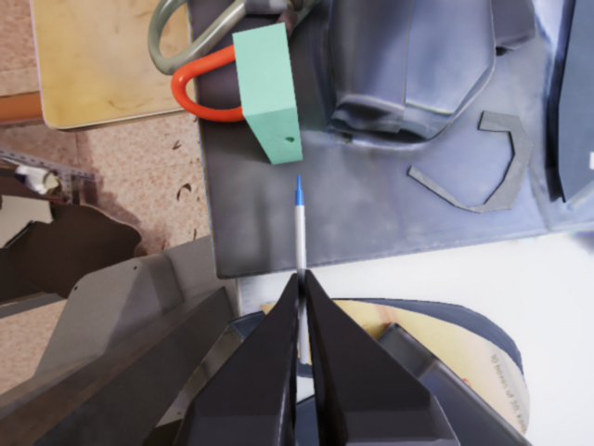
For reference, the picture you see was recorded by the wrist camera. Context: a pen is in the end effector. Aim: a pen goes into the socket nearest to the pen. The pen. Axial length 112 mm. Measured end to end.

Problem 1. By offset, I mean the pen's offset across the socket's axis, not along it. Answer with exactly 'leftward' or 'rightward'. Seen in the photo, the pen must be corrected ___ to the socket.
leftward
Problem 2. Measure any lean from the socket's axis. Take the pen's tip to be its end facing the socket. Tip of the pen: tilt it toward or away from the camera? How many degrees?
Away, 4°
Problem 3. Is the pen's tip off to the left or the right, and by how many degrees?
The right, 6°
